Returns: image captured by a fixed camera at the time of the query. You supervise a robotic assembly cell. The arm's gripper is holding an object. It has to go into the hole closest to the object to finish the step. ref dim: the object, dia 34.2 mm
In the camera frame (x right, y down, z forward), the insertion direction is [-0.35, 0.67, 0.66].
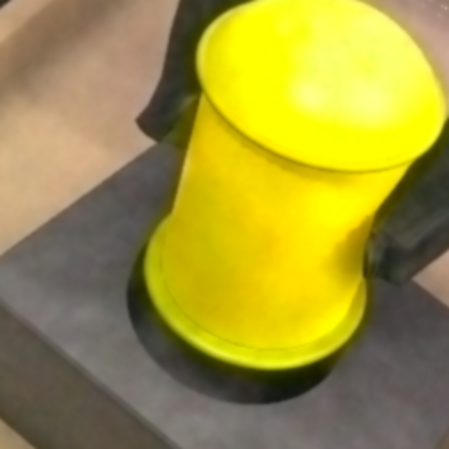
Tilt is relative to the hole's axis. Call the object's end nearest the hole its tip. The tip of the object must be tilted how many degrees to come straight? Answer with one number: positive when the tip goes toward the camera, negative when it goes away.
-3°
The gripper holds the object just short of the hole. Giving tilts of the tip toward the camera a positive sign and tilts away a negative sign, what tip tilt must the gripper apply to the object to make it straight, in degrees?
-3°
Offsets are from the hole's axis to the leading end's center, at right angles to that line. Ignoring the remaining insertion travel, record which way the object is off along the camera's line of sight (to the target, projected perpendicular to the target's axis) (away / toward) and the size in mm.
Away, 2 mm
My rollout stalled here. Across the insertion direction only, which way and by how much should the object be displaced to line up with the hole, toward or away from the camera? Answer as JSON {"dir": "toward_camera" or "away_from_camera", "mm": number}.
{"dir": "toward_camera", "mm": 2}
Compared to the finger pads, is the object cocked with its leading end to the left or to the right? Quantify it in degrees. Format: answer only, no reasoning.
1° left
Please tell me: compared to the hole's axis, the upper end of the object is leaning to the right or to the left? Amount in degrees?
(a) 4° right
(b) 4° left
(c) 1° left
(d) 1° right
b
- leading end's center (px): [256, 277]
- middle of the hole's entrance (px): [241, 302]
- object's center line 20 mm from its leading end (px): [287, 188]
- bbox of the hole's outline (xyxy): [126, 212, 349, 404]
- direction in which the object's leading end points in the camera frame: [-0.30, 0.72, 0.63]
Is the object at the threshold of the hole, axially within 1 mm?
no
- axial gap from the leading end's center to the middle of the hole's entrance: 4 mm
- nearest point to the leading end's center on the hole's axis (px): [249, 285]
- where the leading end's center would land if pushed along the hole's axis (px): [249, 294]
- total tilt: 5°
